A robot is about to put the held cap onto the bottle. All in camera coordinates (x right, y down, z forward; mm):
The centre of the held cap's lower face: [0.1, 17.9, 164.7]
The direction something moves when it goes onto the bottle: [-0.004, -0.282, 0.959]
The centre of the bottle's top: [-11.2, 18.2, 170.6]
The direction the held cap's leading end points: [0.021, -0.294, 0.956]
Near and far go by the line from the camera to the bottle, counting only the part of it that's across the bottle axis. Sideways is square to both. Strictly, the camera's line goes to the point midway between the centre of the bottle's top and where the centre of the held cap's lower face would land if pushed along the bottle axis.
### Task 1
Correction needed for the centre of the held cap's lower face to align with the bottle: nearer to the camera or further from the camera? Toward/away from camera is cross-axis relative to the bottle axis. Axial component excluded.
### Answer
Further

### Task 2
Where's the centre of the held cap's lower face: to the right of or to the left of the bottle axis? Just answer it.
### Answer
Right

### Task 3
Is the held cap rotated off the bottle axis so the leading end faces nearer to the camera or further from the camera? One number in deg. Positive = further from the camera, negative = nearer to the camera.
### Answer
-1

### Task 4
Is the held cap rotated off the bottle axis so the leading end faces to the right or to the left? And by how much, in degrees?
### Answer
1° right
